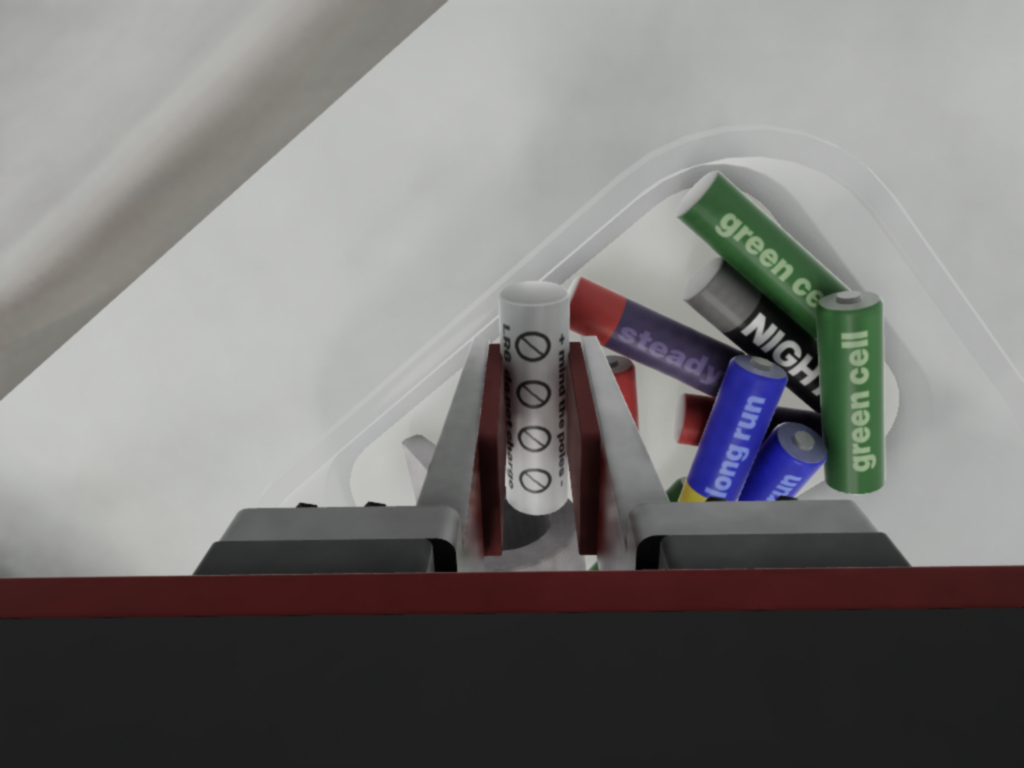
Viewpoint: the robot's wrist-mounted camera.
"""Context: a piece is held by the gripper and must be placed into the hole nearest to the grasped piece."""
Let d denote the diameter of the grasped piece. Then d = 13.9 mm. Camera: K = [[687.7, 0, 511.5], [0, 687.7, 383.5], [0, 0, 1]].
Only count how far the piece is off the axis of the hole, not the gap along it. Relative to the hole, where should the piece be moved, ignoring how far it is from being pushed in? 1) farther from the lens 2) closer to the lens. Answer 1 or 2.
1
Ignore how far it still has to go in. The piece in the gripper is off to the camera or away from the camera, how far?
To the camera, 0.8 mm.
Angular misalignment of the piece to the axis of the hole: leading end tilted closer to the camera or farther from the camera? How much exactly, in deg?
farther, 3°
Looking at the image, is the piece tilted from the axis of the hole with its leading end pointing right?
no
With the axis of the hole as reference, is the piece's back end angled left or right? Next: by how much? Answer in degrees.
right, 7°
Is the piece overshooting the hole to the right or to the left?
right
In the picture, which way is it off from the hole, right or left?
right
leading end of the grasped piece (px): (537, 503)
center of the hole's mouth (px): (508, 523)
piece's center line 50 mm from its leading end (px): (533, 291)
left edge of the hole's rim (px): (466, 530)
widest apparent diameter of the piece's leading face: 56 px
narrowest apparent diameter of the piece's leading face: 33 px
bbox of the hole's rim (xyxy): [466, 498, 551, 550]
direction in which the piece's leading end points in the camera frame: [0.03, 0.90, 0.44]
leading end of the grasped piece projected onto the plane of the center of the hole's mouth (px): (540, 519)
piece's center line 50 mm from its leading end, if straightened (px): (503, 291)
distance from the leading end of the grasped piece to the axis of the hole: 7.2 mm
